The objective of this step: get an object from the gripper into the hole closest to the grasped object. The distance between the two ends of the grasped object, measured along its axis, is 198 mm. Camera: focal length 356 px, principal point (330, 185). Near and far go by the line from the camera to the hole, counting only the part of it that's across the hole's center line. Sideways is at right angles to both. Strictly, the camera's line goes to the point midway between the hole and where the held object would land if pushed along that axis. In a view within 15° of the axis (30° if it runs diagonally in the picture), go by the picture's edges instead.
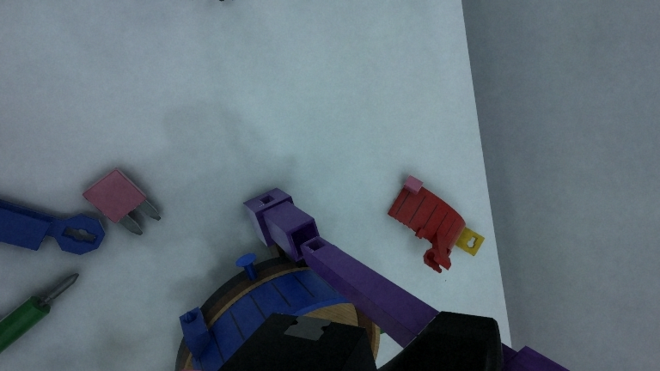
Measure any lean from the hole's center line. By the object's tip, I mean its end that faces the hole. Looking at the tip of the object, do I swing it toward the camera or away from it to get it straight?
Toward

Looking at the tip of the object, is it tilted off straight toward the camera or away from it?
Away

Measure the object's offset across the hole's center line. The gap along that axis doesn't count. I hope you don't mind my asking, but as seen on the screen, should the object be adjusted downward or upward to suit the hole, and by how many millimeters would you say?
Upward, 2.4 mm

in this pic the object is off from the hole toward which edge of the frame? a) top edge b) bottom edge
b
